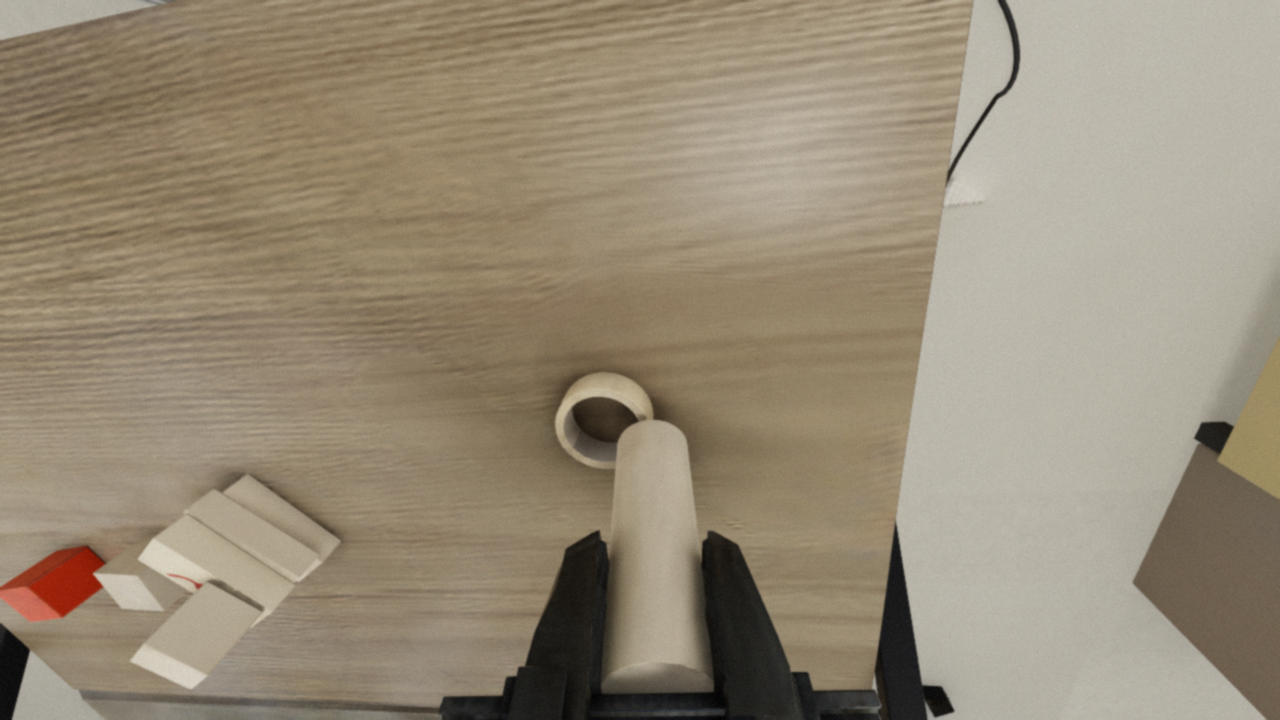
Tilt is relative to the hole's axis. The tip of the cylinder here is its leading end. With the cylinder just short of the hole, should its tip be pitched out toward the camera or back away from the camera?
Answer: Back away from the camera
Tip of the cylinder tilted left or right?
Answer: Left
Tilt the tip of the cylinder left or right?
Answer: Right
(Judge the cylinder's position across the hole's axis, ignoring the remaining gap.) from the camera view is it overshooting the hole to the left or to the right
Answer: to the right
